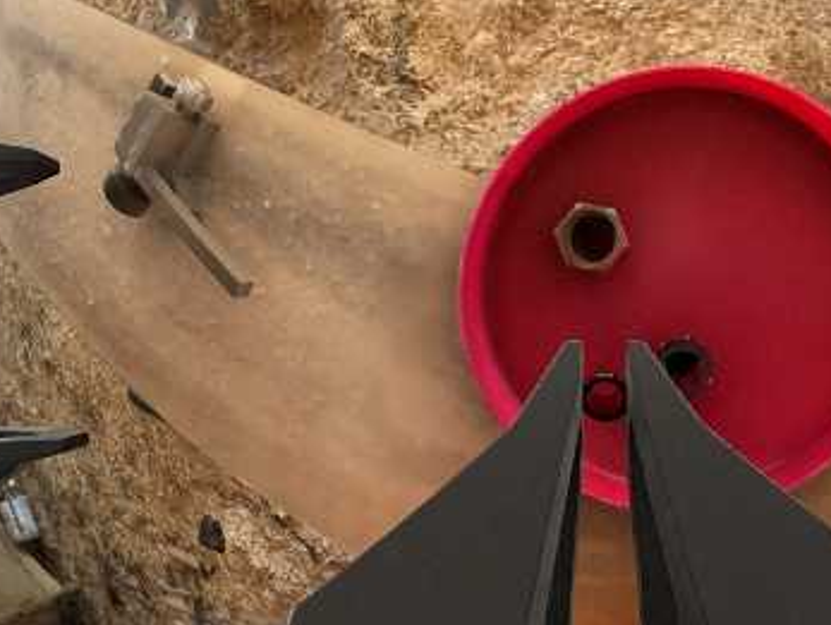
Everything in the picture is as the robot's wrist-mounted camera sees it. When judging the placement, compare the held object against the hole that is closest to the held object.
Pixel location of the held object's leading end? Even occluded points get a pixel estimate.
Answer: [604, 380]
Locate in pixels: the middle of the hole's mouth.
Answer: [683, 371]
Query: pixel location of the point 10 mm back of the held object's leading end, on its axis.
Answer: [604, 392]
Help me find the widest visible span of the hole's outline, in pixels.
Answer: 42
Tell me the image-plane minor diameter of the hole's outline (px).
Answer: 40
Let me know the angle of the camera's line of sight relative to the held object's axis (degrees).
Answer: 13
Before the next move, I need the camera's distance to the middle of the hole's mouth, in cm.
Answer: 14.5 cm
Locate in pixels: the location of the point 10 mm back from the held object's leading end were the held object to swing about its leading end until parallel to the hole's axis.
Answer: [599, 391]
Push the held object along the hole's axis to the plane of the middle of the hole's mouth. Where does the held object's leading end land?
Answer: [611, 364]
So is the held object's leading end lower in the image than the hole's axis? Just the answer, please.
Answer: no
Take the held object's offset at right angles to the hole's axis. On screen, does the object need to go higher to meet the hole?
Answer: No
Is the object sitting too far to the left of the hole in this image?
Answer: Yes
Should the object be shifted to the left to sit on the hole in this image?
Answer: No
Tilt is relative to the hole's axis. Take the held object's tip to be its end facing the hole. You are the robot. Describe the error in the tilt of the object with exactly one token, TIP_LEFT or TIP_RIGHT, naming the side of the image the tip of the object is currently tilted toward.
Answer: TIP_LEFT
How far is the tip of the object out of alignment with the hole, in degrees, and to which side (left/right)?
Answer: 6 degrees, left
